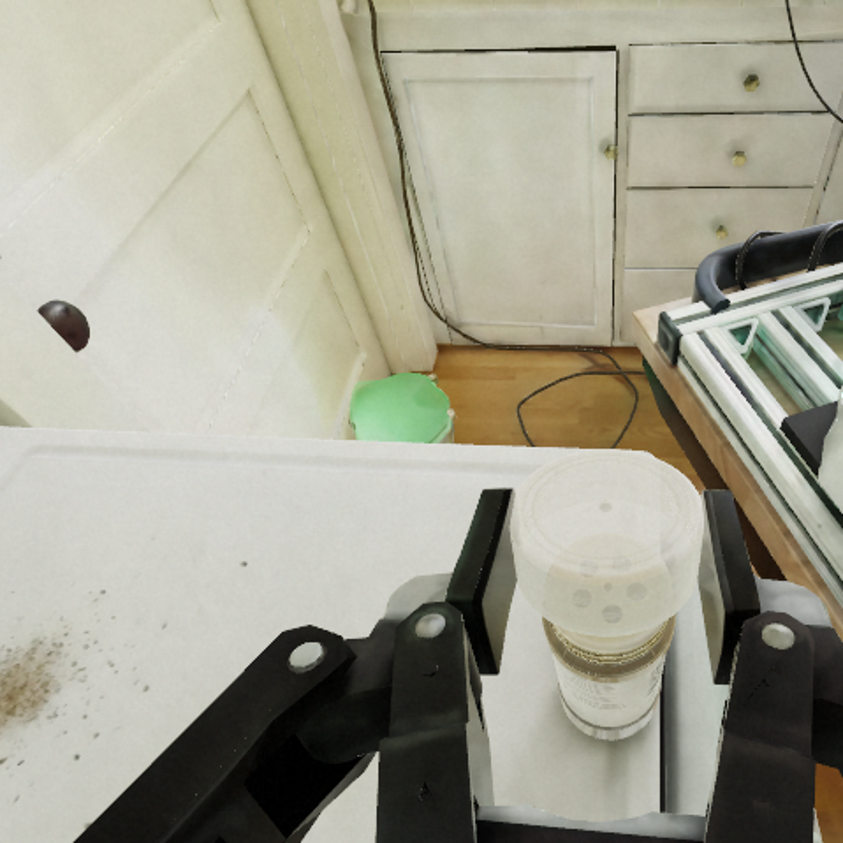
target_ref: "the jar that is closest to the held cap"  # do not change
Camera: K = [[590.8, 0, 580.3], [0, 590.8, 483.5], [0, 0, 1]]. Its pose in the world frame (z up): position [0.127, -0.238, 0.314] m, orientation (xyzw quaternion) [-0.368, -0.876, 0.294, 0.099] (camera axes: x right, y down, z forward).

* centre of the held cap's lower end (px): (606, 560)
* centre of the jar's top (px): (608, 586)
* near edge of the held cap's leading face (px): (607, 637)
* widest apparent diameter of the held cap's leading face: 182 px
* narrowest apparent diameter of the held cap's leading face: 136 px
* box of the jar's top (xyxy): [544, 531, 672, 648]
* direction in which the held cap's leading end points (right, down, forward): [0.04, 0.76, 0.64]
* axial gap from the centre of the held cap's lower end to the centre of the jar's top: 38.3 mm
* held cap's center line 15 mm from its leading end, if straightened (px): (605, 528)
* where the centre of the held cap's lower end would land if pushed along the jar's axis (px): (607, 623)

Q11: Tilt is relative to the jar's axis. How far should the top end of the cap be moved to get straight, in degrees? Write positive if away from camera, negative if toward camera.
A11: -14°

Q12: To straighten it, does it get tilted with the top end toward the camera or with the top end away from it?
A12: Top toward

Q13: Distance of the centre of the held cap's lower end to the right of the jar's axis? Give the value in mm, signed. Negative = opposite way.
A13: -0.4

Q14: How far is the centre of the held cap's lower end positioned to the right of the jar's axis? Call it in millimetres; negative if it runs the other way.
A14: -0.4

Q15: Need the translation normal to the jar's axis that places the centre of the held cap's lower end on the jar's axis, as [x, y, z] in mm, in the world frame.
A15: [-8.9, -8.2, 0.0]

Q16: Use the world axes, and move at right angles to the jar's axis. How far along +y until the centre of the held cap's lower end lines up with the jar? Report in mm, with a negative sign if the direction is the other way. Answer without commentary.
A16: -8.2

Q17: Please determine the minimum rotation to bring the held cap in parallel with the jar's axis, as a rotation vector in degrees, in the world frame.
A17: [-10, 10, 0]

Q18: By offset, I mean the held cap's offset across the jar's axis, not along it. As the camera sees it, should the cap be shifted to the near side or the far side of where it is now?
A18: the far side

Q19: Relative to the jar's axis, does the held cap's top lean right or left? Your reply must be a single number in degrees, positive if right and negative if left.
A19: 0

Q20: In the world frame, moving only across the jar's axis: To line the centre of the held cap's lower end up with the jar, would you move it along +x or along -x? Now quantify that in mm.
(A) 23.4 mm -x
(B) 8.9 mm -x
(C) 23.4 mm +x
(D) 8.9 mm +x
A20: B
